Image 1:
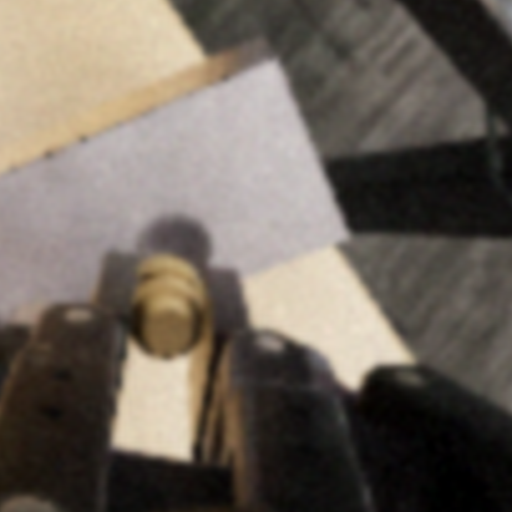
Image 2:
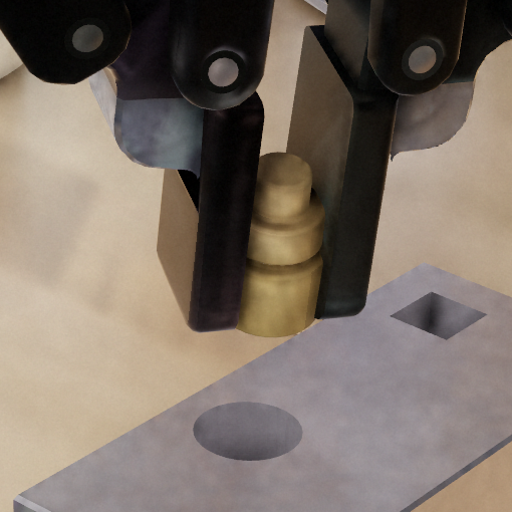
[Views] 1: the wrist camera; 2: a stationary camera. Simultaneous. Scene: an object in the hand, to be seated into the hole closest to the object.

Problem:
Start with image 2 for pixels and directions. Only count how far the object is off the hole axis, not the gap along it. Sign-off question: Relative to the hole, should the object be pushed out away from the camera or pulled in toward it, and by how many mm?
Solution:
In toward the camera, 1.5 mm

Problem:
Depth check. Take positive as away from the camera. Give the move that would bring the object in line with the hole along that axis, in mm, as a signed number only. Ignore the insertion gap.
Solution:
-1.5

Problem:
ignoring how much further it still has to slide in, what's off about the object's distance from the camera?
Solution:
it's too far

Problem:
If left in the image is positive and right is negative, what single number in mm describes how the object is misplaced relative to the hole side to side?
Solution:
-2.0 mm

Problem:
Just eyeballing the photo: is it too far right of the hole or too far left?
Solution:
It's too far right.

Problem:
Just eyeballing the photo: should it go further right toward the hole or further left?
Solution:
It should go further left.

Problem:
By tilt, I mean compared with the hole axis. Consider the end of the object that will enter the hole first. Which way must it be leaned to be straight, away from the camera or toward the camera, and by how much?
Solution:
Toward the camera, 11°

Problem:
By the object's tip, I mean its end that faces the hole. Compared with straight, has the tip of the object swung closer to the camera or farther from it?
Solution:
farther

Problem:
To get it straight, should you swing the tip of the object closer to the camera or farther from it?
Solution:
closer

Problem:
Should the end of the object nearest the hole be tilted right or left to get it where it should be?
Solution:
right

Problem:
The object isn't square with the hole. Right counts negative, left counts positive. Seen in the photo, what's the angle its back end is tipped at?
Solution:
-4°
